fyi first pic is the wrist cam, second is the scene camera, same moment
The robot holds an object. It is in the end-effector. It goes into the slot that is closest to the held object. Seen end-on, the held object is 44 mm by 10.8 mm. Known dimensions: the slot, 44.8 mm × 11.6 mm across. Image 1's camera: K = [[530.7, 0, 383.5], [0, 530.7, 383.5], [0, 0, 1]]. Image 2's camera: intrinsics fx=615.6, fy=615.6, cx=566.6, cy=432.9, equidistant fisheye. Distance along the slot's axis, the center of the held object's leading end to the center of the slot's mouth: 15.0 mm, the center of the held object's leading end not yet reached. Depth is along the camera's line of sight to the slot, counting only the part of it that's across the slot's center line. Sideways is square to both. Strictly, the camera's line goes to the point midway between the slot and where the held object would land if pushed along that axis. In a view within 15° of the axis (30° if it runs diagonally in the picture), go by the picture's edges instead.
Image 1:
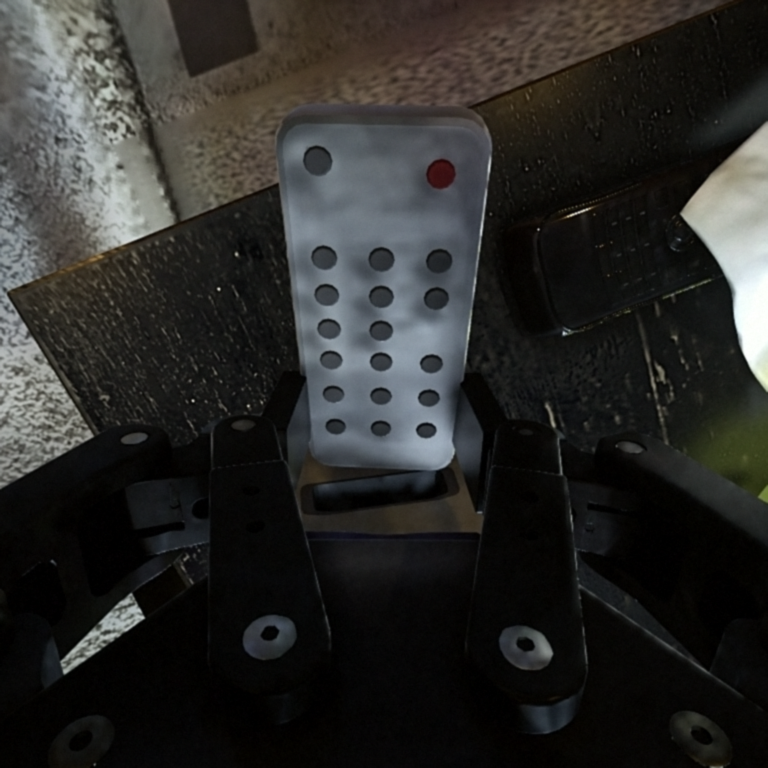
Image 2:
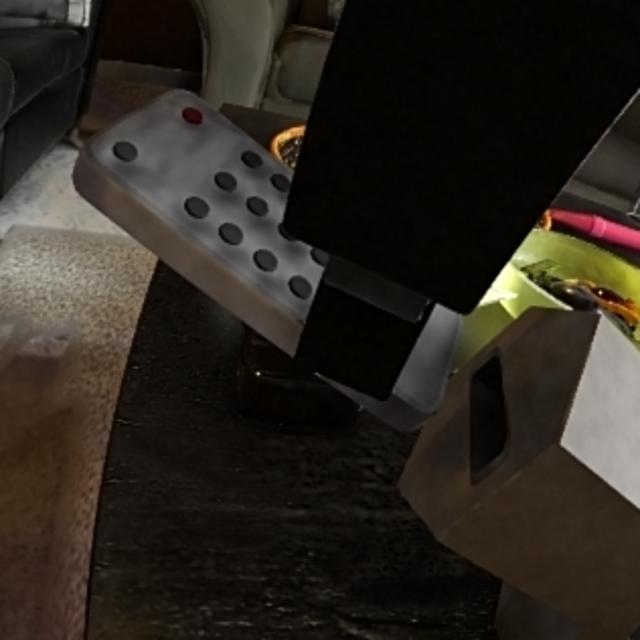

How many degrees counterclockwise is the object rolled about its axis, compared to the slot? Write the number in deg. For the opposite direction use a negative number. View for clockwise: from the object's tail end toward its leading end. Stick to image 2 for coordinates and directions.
-13

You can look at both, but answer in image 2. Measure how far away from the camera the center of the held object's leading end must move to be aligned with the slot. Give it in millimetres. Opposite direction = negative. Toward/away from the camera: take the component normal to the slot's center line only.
-1

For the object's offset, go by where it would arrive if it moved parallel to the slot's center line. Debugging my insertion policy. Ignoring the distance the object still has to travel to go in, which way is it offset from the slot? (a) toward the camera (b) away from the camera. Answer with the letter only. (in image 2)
b
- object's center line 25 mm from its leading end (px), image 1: [382, 398]

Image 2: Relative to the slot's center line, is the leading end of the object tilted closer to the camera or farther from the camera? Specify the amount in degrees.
1 degree closer

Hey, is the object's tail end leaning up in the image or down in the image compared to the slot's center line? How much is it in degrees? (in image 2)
1 degree down

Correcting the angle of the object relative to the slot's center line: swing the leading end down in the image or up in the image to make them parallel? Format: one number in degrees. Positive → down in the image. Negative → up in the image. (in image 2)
1
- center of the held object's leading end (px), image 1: [381, 459]
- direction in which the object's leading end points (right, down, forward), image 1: [-0.01, 0.79, 0.62]
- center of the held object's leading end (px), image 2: [443, 372]
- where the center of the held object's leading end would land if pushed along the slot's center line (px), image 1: [381, 489]
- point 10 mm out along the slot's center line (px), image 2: [459, 384]
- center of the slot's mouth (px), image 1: [380, 490]

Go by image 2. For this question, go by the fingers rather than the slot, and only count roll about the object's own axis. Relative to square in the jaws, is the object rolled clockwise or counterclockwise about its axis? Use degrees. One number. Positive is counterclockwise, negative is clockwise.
-4
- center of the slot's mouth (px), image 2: [487, 406]
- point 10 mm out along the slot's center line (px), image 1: [380, 470]
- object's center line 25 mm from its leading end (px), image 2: [364, 312]
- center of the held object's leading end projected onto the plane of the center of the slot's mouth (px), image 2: [486, 406]
